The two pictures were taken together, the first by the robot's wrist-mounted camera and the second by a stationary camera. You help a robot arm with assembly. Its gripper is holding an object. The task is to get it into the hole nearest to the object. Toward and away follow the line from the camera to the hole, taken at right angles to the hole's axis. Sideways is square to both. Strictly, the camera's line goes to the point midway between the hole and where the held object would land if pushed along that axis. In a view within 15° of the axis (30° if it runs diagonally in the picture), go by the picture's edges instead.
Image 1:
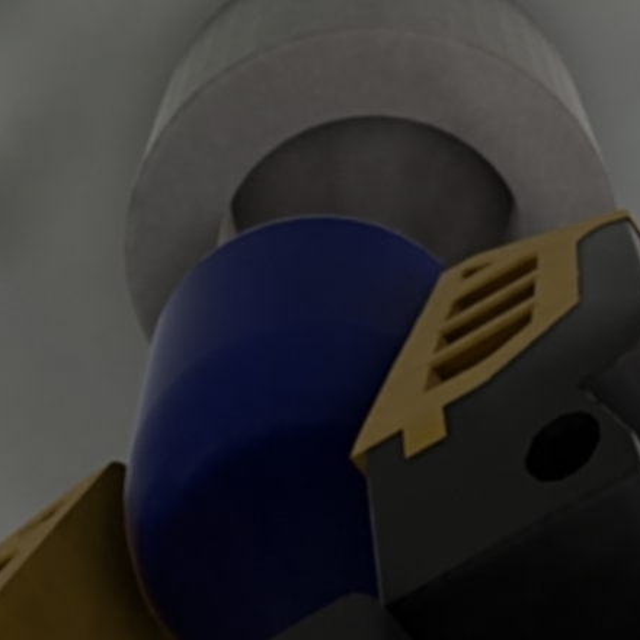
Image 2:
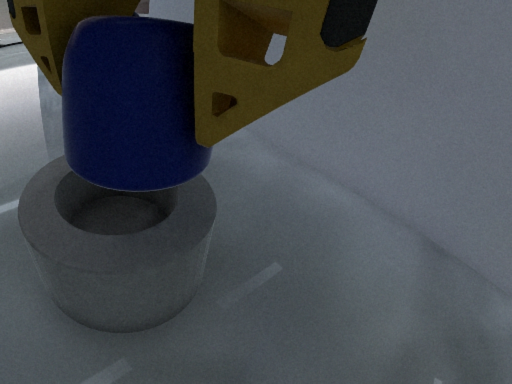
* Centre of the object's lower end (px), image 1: (318, 357)
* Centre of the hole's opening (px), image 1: (373, 258)
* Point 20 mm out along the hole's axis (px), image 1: (374, 337)
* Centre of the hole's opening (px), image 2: (116, 189)
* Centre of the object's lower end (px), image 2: (137, 153)
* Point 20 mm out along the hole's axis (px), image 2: (116, 135)
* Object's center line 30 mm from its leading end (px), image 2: (148, 50)
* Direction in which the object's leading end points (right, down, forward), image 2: [-0.24, 0.83, 0.50]
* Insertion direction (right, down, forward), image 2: [-0.26, 0.82, 0.52]
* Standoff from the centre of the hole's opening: 16.7 mm
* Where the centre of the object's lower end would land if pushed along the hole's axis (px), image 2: (136, 199)
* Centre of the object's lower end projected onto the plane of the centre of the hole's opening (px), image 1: (321, 290)
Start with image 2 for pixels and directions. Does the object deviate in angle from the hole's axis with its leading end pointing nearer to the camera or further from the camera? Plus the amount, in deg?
Nearer, 1°
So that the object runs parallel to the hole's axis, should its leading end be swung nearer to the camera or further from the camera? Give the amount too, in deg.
Further, 1°
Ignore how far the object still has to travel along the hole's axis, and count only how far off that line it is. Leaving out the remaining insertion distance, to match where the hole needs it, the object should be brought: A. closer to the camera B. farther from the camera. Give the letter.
B
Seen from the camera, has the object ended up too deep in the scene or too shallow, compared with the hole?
Too shallow
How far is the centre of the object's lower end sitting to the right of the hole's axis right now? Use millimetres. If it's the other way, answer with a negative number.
6.9
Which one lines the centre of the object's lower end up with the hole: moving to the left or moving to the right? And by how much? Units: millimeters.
Left, 6.9 mm
